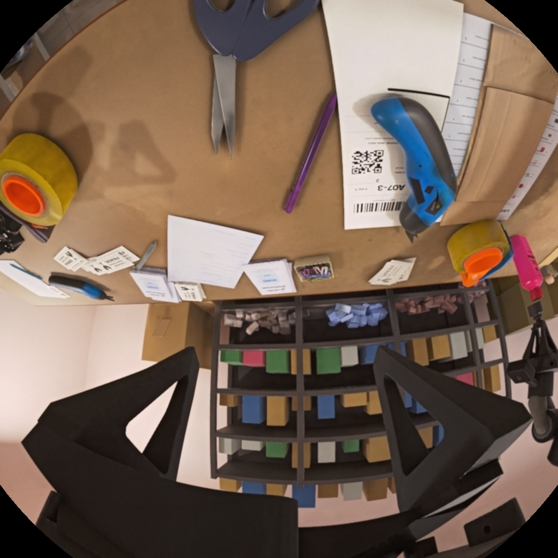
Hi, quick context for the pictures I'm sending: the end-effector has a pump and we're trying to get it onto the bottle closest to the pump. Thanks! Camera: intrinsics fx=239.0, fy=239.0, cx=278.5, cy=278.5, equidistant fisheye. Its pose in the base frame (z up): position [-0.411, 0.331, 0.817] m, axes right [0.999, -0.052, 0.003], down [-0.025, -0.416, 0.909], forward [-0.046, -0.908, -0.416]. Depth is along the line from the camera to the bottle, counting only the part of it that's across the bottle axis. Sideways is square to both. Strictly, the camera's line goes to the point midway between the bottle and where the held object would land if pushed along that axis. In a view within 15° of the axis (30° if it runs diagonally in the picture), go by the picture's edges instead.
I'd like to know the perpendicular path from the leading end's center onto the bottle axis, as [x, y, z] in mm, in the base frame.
[-5.2, 17.0, 0.0]
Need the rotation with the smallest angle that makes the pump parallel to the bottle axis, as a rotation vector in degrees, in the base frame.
[0, -5, 0]
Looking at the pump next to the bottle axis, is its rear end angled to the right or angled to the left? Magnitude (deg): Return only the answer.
3 deg right
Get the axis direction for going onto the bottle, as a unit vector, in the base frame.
[0.00, 0.00, -1.00]
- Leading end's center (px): [533, 304]
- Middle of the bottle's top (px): [537, 298]
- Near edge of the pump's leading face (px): [533, 303]
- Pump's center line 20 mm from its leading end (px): [536, 313]
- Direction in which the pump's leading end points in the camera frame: [-0.09, -0.90, 0.42]
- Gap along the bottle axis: 5.6 mm
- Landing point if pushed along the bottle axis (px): [533, 301]
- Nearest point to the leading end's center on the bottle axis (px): [538, 301]
